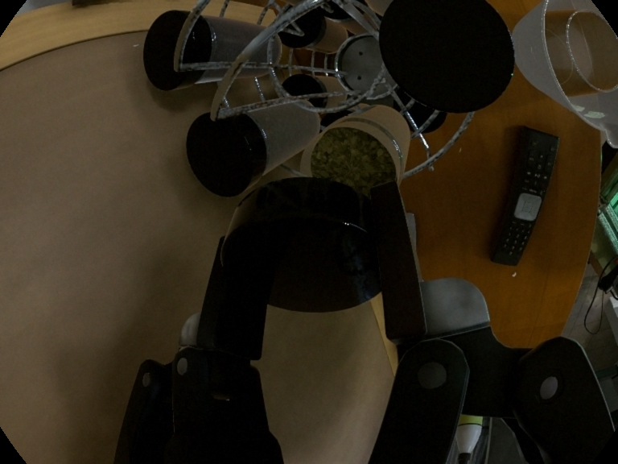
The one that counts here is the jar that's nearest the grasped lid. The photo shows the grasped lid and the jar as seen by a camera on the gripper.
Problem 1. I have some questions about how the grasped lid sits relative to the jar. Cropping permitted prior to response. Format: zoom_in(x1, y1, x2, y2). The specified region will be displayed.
zoom_in(140, 80, 460, 400)
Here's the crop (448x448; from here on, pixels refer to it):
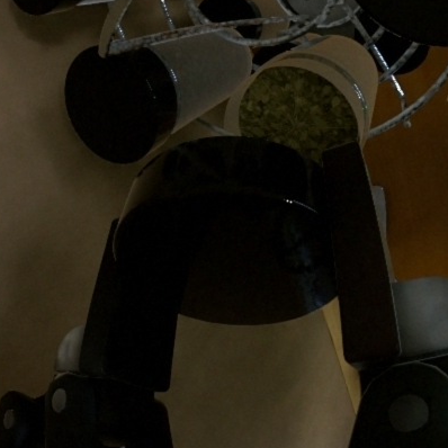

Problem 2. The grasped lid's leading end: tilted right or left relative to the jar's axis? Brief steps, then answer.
Leading end at (236, 225)
10 mm back along its center line: (232, 265)
If it were straight, that would be at (214, 254)
The difference has a component of 16.2 px right
At about 5.05 px/mm, that's 16.2 / 5.05 = 3.2 mm
Its rear end leans asin(3.2 / 10) = 19° that way, so its leading end points left
Final answer: left

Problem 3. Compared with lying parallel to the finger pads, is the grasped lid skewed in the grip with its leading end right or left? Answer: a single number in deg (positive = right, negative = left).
-1

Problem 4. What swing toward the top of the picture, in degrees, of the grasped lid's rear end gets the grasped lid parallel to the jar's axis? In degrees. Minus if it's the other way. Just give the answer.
12

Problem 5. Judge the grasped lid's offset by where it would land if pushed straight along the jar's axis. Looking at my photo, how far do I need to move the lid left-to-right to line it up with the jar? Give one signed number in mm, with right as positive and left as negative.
+0.6 mm

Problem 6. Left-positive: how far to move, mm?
-0.6 mm

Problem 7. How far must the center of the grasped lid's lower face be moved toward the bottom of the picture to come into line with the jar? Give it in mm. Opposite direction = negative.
-6.5
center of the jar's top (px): (295, 127)
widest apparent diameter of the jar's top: 125 px
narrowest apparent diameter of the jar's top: 112 px
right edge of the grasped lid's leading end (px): (345, 224)
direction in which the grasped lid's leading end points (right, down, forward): [0.07, -0.74, 0.67]
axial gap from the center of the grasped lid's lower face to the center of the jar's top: 42.6 mm
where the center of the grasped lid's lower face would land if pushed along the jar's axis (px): (292, 146)
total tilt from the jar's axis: 23°
